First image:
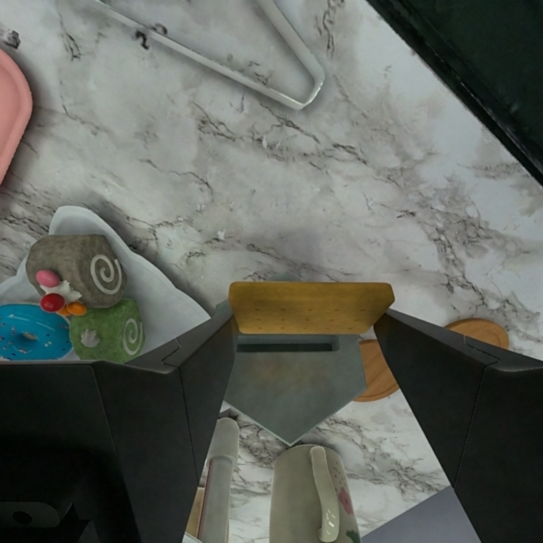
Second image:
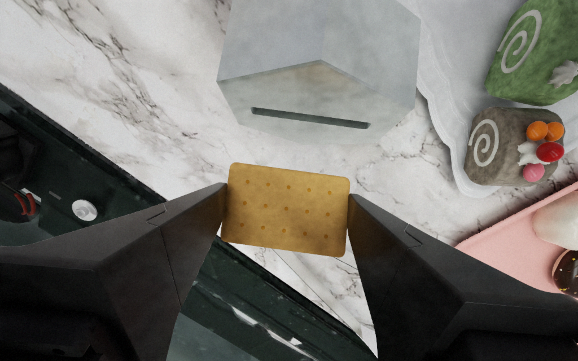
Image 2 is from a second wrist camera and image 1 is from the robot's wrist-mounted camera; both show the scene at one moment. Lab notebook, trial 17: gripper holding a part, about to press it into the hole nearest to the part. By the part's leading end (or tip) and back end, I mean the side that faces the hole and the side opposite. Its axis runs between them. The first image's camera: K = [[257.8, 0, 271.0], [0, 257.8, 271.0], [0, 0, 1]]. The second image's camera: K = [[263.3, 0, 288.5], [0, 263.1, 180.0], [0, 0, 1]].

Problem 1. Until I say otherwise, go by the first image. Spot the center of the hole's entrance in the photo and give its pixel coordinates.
(286, 343)
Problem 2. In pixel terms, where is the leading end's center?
(302, 326)
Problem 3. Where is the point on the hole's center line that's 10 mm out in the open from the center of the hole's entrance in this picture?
(287, 338)
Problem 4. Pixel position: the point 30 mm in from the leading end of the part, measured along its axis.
(312, 298)
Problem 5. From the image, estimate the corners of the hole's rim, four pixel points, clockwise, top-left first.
(232, 335), (338, 335), (340, 351), (231, 352)
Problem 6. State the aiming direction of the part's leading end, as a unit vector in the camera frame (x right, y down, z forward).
[-0.01, 0.53, 0.85]
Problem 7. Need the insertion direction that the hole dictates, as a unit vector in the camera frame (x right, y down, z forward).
[-0.02, 0.51, 0.86]
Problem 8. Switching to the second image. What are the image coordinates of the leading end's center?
(290, 170)
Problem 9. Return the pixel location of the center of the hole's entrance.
(309, 118)
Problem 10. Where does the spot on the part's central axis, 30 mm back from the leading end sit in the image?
(281, 232)
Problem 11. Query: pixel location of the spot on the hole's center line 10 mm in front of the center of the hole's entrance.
(307, 137)
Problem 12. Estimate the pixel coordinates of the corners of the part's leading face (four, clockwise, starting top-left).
(230, 160), (350, 177), (346, 179), (234, 163)
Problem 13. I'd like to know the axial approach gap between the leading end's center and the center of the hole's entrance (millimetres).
27 mm
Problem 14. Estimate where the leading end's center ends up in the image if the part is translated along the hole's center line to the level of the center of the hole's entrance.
(298, 117)
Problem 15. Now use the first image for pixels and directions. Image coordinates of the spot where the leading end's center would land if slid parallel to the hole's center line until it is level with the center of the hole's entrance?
(296, 342)
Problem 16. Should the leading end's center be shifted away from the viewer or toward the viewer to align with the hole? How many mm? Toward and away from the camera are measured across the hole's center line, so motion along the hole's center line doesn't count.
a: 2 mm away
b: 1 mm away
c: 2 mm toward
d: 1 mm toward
c
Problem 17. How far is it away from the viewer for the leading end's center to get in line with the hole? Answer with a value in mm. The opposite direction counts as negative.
-2
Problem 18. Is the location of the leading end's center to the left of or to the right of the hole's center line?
right
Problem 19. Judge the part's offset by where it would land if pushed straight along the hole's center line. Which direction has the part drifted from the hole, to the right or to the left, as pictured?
It has drifted to the right.
